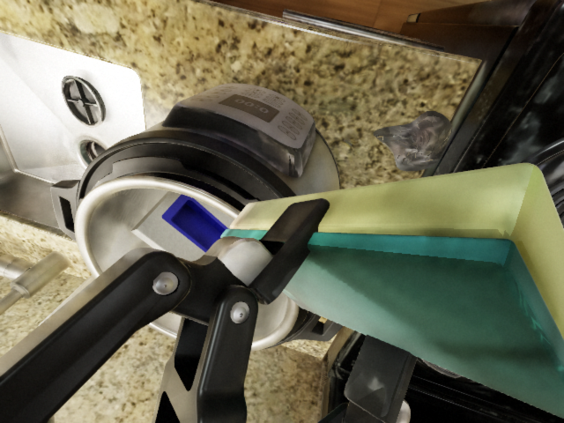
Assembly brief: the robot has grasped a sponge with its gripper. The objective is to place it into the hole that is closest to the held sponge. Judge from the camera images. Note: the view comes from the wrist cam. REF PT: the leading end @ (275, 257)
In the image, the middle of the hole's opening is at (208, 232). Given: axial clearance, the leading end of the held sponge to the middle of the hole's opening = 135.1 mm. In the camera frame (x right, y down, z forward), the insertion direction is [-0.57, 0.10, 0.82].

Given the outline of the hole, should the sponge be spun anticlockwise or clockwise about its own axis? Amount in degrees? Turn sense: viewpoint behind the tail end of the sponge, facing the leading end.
anticlockwise, 0.6°
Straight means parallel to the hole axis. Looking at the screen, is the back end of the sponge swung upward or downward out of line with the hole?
downward
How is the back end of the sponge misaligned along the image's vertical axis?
Tilted down
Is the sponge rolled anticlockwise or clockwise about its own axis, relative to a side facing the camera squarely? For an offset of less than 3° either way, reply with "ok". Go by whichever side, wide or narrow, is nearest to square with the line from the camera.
clockwise
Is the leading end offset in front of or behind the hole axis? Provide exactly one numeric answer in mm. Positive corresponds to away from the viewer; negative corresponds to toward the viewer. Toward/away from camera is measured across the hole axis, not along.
-7.0
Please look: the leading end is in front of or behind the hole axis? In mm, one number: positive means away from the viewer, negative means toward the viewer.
-7.0
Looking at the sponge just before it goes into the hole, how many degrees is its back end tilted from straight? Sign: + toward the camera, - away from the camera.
+2.0°
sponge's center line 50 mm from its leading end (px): (333, 270)
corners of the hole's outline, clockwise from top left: (189, 198), (241, 244), (226, 265), (170, 220)
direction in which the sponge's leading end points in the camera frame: [-0.54, 0.02, 0.84]
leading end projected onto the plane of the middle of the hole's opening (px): (201, 252)
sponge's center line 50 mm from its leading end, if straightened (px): (336, 262)
